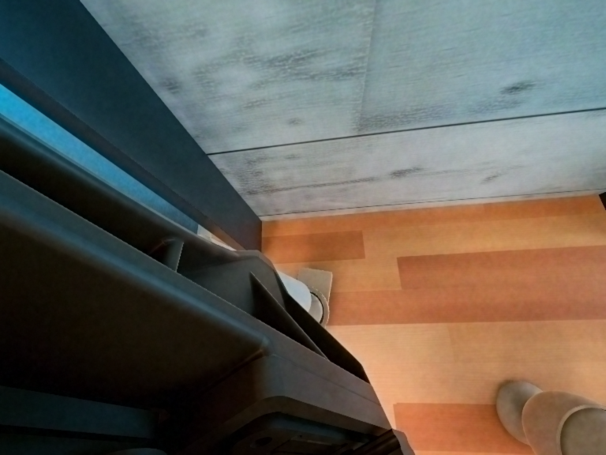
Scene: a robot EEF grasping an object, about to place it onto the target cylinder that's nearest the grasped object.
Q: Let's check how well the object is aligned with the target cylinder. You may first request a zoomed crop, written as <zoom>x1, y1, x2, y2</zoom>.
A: <zoom>260, 240, 370, 350</zoom>
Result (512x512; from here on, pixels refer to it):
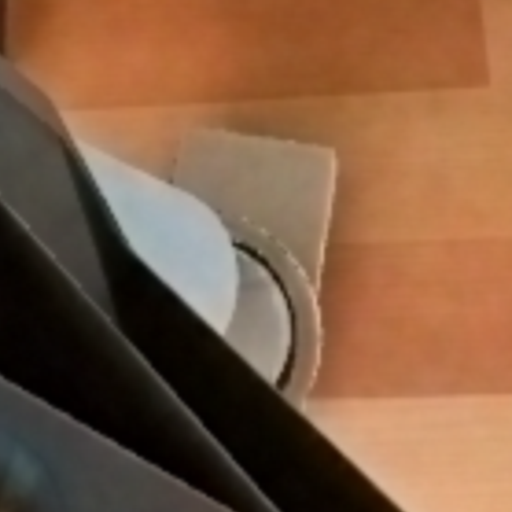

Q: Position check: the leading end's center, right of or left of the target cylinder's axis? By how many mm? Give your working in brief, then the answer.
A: Leading end at (151, 284), target cylinder at (187, 332)
Gap along the axis ≈ 5.3 mm
Pushed straight on, it lands at (157, 285)
Its miss has a component of 30.4 px left
Scale that way ≈ 6.43 px/mm
Offset = 30.4 / 6.43 = 4.7 mm
Final answer: 4.7 mm left

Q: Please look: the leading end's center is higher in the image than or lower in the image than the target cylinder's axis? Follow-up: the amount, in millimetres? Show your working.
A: Leading end at (151, 284), target cylinder at (187, 332)
Gap along the axis ≈ 5.3 mm
Pushed straight on, it lands at (157, 285)
Its miss has a component of 47.2 px up in the image
Scale that way ≈ 6.86 px/mm
Offset = 47.2 / 6.86 = 6.9 mm
Final answer: 6.9 mm higher

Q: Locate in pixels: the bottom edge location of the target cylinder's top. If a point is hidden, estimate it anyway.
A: (187, 436)

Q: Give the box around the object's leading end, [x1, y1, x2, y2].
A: [70, 189, 238, 387]

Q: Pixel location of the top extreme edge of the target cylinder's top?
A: (187, 234)

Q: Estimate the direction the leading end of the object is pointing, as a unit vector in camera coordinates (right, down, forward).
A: [0.43, 0.40, 0.81]

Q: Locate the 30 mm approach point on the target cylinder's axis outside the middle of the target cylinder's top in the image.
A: (155, 337)

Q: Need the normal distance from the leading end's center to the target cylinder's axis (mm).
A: 8.4
